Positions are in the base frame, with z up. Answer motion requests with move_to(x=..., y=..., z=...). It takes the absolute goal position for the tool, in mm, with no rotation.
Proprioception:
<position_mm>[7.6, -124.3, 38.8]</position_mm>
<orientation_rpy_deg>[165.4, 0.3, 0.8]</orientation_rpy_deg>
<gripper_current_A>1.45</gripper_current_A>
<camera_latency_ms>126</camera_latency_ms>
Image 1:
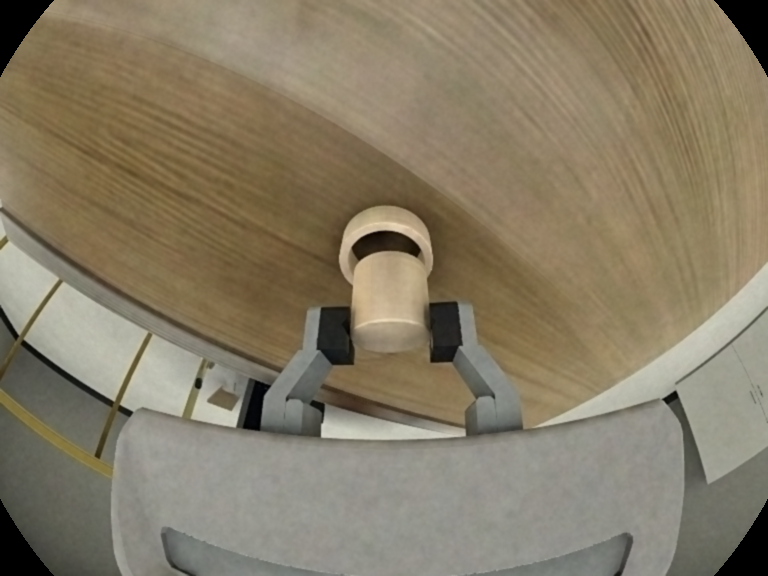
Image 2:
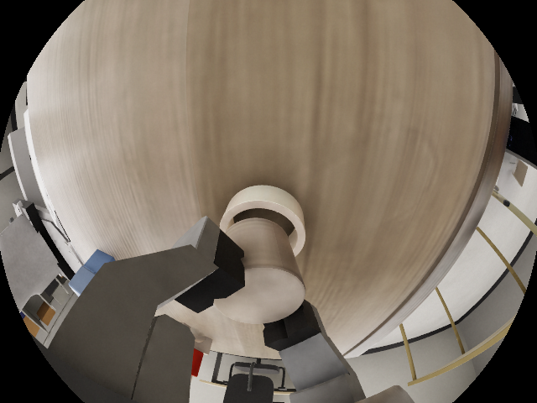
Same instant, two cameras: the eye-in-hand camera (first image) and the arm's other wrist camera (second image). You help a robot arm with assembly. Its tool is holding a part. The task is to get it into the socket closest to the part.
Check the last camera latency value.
126 ms
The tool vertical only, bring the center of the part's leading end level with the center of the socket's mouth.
move_to(x=7.6, y=-124.3, z=31.6)
